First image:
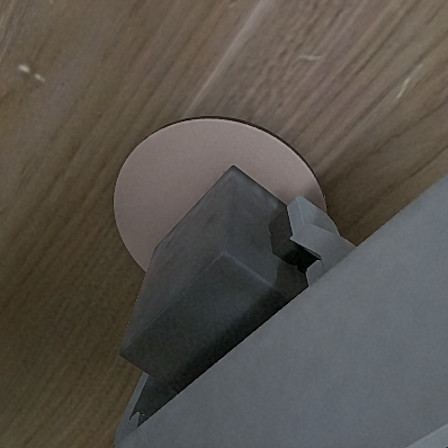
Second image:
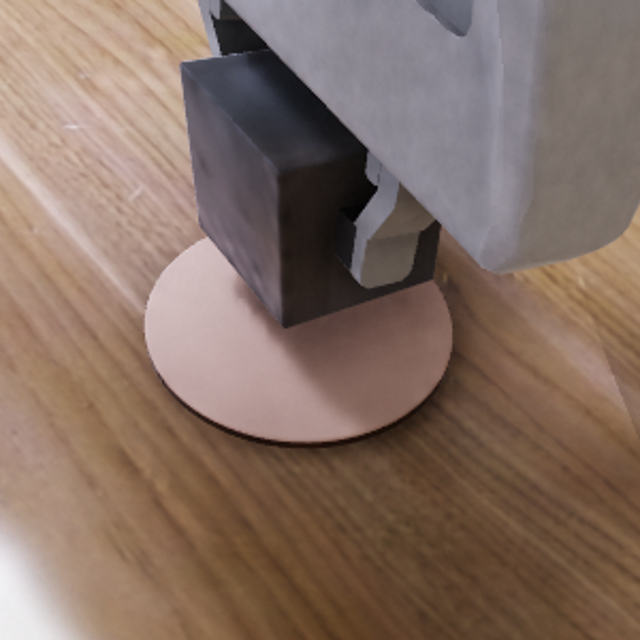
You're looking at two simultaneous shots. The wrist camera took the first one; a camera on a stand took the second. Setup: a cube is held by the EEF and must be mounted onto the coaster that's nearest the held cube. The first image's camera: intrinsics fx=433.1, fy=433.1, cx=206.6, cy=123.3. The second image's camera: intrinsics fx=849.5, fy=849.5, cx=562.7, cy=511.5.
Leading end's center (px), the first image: [244, 245]
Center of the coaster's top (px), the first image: [215, 221]
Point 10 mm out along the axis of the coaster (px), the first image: [211, 234]
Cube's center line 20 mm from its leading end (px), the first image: [242, 279]
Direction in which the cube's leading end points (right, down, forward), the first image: [0.10, -0.36, 0.93]
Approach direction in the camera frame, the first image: [0.19, -0.35, 0.92]
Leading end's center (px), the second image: [318, 254]
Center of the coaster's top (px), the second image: [305, 319]
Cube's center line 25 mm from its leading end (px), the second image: [319, 187]
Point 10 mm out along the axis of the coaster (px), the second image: [304, 298]
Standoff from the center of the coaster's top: 16 mm
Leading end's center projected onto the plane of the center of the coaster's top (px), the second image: [320, 289]
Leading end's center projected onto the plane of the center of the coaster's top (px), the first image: [248, 223]
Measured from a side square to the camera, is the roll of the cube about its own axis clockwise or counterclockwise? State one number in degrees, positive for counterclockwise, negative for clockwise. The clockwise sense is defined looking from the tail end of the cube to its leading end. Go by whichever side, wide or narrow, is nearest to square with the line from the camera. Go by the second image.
31
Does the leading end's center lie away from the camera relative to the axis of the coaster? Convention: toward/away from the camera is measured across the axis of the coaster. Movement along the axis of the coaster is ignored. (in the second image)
Yes
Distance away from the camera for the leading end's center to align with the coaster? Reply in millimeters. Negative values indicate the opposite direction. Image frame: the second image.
-14
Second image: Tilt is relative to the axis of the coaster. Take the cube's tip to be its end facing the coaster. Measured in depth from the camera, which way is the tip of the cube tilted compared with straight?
Toward the camera
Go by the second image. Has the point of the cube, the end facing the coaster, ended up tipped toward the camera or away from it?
Toward the camera
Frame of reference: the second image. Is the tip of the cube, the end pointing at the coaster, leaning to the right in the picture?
No
